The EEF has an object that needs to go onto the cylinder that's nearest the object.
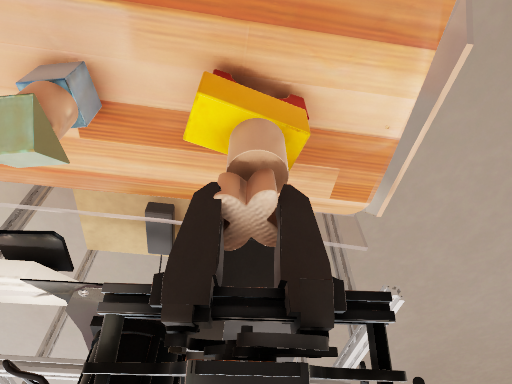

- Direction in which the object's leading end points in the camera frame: [-0.01, -0.39, 0.92]

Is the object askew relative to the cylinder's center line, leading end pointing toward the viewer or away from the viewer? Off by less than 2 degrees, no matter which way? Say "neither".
Away

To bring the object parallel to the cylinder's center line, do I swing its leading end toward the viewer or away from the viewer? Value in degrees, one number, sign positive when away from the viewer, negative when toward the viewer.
-16.5
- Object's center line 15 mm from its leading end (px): (249, 210)
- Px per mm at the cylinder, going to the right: 2.2

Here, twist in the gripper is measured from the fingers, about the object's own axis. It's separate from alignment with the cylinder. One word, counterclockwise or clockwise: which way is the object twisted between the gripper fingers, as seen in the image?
counterclockwise

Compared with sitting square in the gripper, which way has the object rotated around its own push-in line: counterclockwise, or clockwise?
It has rotated counterclockwise, by 9.9 degrees.
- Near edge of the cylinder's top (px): (257, 149)

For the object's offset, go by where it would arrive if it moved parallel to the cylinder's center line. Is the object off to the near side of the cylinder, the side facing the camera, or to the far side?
far

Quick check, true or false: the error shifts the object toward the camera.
False
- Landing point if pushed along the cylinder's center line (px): (249, 189)
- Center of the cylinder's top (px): (257, 177)
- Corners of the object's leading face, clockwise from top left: (217, 173), (274, 166), (280, 218), (226, 224)
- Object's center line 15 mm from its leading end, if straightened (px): (249, 219)
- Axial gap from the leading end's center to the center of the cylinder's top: 5.3 mm
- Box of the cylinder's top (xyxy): [225, 149, 288, 200]
